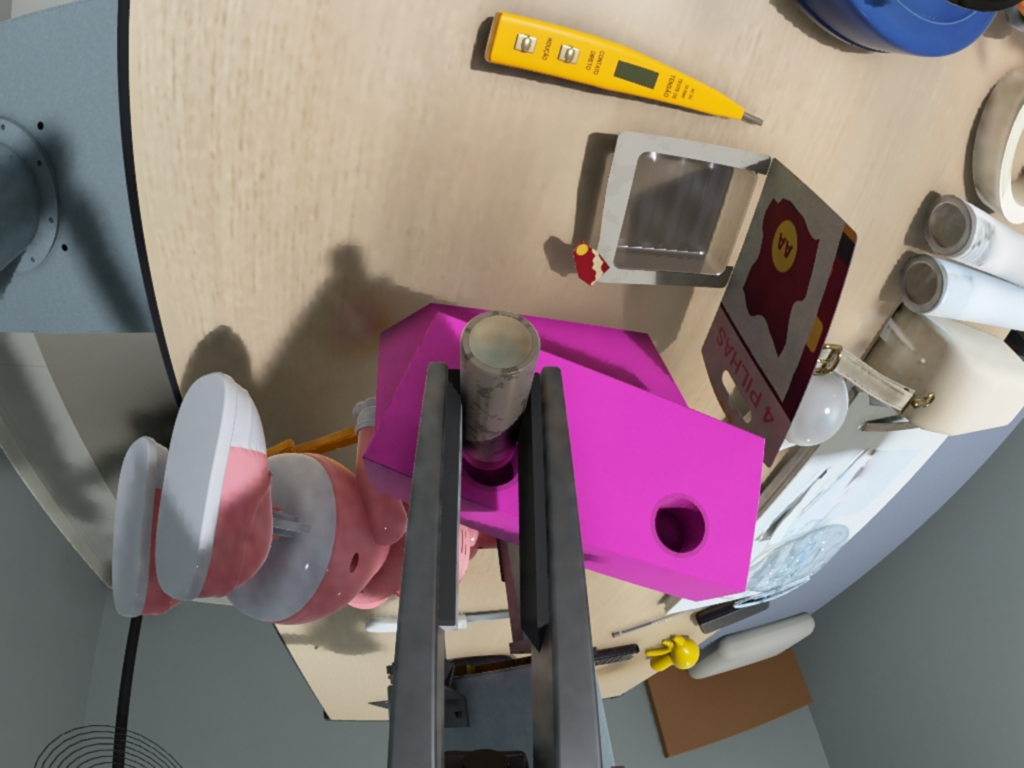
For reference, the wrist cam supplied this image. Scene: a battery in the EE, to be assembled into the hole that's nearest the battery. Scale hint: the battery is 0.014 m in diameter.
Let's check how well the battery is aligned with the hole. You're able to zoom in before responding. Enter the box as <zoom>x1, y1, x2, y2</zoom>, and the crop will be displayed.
<zoom>380, 330, 600, 550</zoom>
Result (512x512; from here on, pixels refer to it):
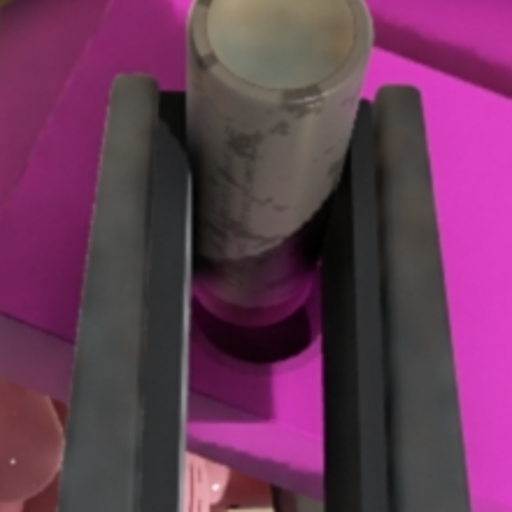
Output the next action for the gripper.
Tilt the battery's tail end 4° right, pivoting on its leading end. Shift the battery 0.0020 m right and 0.0021 m farther from the camera. Then guide it straight in.
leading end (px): (250, 272)
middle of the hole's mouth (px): (260, 296)
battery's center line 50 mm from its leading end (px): (280, 26)
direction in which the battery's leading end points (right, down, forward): [-0.09, 0.48, 0.87]
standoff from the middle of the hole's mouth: 0.0115 m
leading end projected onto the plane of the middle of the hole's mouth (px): (239, 306)
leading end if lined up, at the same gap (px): (272, 262)
